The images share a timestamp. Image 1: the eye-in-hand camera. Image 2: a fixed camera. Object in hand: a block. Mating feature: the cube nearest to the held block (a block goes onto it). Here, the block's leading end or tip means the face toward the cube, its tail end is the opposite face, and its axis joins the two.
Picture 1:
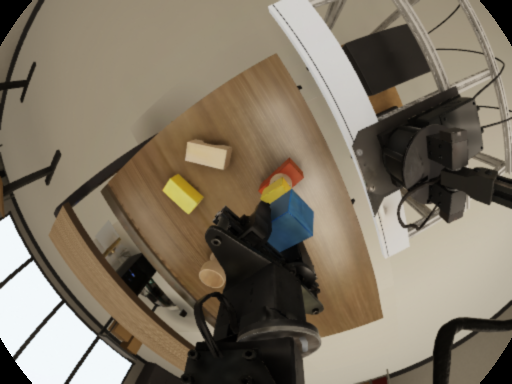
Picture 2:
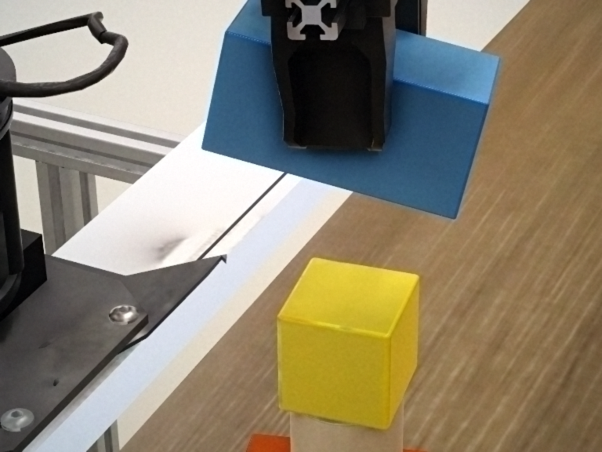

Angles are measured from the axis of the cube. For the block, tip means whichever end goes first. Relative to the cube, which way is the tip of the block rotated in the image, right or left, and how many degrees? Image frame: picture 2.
Left, 12.3 degrees
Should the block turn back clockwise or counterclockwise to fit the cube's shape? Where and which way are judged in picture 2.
clockwise
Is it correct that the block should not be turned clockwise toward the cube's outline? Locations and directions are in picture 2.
No
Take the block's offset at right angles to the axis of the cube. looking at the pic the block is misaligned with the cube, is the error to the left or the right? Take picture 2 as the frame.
to the left
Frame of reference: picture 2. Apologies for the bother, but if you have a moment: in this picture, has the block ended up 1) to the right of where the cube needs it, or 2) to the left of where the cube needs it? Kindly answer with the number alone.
2
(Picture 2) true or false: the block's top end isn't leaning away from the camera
false
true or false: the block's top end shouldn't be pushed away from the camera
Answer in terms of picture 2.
true
